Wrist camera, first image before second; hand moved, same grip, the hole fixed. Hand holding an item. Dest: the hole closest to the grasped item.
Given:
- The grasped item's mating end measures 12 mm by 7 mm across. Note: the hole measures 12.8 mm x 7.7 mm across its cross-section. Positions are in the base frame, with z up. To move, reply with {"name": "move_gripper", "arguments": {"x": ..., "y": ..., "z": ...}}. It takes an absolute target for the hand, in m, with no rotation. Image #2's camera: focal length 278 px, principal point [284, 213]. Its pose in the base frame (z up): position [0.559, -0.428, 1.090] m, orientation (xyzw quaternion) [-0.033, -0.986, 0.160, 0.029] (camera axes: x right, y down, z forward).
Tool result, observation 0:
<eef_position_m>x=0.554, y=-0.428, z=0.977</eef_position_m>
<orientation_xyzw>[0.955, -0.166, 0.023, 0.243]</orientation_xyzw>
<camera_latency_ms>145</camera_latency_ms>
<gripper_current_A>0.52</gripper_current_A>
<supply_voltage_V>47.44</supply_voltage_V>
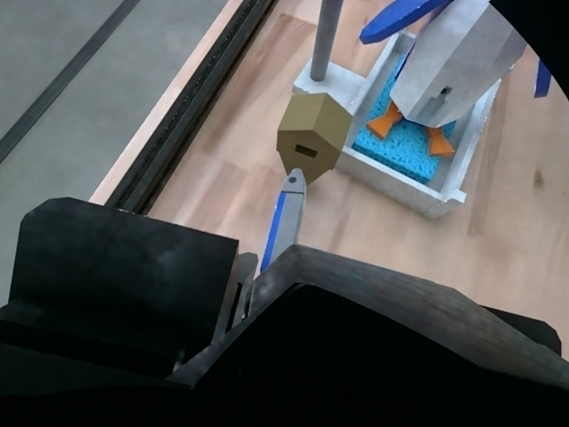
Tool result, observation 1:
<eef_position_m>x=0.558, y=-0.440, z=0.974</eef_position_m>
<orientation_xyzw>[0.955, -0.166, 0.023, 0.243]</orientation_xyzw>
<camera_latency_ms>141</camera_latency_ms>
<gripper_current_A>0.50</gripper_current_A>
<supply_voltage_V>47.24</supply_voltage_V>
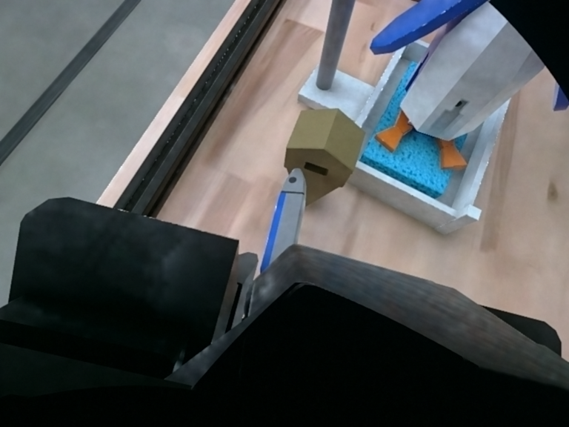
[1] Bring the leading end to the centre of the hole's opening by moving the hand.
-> {"name": "move_gripper", "arguments": {"x": 0.548, "y": -0.442, "z": 0.972}}
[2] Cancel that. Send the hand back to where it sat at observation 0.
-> {"name": "move_gripper", "arguments": {"x": 0.554, "y": -0.428, "z": 0.977}}
